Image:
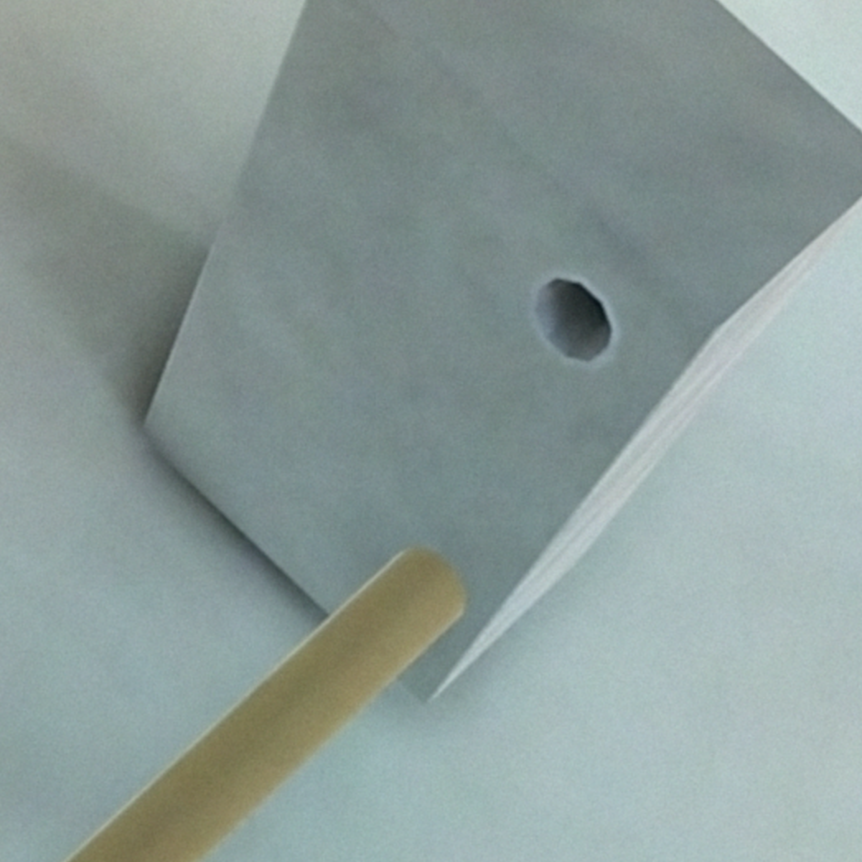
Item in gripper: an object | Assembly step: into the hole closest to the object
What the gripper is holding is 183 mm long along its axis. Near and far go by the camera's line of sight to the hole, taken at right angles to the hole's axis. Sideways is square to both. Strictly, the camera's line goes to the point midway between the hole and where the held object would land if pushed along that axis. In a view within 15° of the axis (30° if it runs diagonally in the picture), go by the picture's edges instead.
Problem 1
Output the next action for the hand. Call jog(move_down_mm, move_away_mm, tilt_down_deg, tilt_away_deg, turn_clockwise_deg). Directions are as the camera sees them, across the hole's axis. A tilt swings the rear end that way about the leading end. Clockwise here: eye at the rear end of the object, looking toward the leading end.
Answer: jog(-8.3, -0.1, -1, 3, 0)

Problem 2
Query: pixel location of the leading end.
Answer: (430, 583)

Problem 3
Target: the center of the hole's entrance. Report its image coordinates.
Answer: (573, 320)

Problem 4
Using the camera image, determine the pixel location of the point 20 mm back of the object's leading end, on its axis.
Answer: (269, 734)

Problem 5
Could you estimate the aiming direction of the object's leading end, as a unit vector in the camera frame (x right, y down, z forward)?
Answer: [0.60, -0.59, 0.55]

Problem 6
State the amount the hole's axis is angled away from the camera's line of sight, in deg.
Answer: 47

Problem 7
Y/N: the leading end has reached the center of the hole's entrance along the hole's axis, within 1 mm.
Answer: no

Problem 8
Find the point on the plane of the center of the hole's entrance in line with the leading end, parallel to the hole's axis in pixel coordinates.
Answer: (636, 396)
